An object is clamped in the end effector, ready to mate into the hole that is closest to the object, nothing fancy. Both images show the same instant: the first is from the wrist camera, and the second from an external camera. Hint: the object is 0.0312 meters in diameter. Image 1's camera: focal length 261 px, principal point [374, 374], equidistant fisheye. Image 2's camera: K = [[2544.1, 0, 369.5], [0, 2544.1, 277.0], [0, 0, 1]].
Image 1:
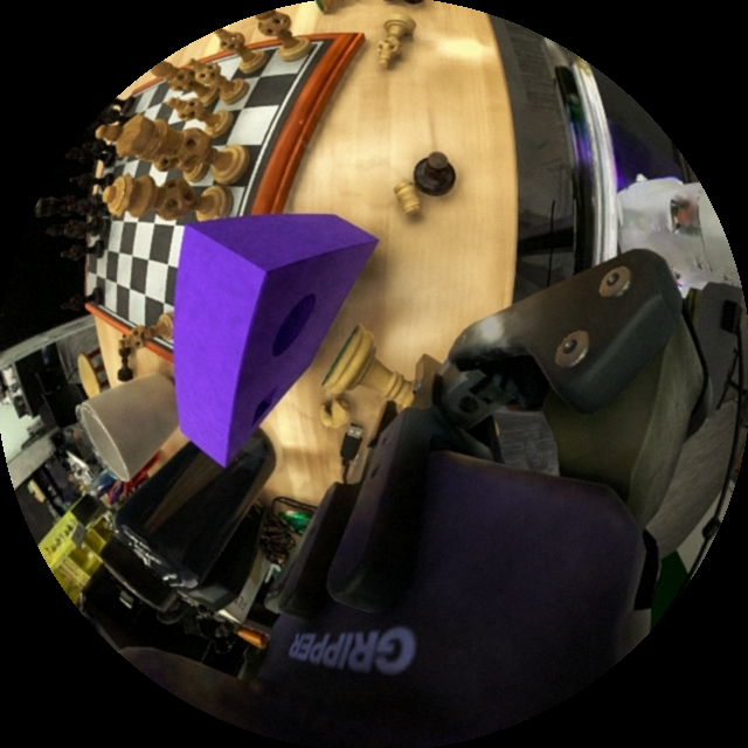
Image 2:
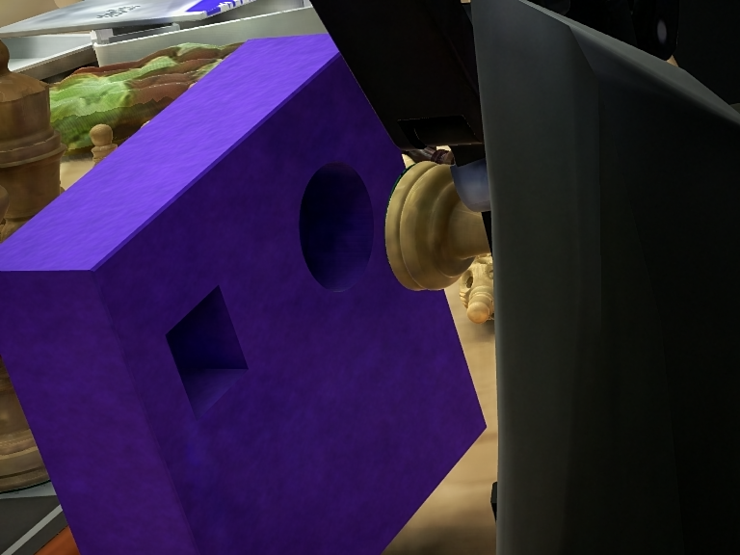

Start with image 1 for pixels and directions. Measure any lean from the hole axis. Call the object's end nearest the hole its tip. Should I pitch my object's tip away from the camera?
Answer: Yes.
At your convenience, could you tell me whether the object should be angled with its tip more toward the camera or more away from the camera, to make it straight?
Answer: Away
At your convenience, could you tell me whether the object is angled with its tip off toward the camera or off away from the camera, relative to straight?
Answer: Toward
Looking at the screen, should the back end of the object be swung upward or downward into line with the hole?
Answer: downward
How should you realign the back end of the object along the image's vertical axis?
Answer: Tilt it down
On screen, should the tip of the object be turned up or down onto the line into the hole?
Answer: up
